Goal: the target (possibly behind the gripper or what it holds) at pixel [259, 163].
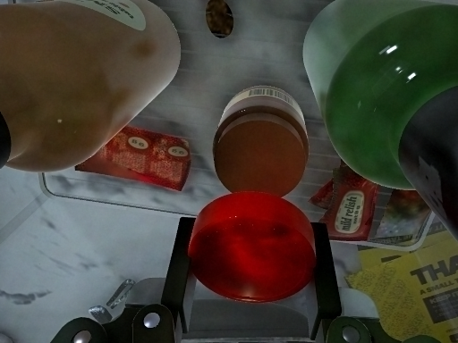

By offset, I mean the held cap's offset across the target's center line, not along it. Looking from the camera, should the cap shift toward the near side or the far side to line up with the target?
Near side
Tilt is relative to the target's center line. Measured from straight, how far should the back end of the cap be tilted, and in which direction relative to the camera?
8°, toward the camera
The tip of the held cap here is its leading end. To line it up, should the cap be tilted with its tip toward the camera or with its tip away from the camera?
Tilt it 8° with its tip away from the camera.
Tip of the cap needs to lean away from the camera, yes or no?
Yes
